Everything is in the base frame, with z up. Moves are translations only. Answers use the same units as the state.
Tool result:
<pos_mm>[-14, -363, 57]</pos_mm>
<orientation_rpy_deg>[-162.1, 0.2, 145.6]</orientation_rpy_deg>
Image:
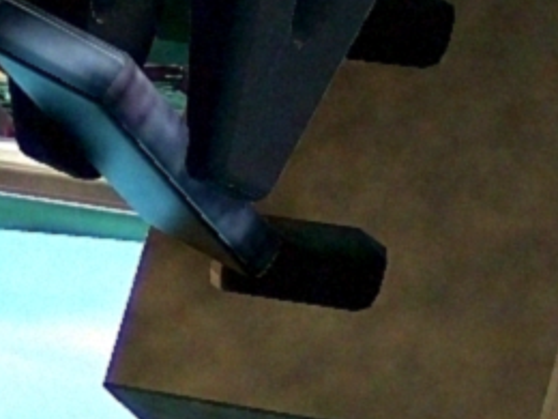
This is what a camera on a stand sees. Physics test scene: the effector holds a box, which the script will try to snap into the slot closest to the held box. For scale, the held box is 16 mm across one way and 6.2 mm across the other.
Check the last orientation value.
[-162.1, 0.2, 145.6]
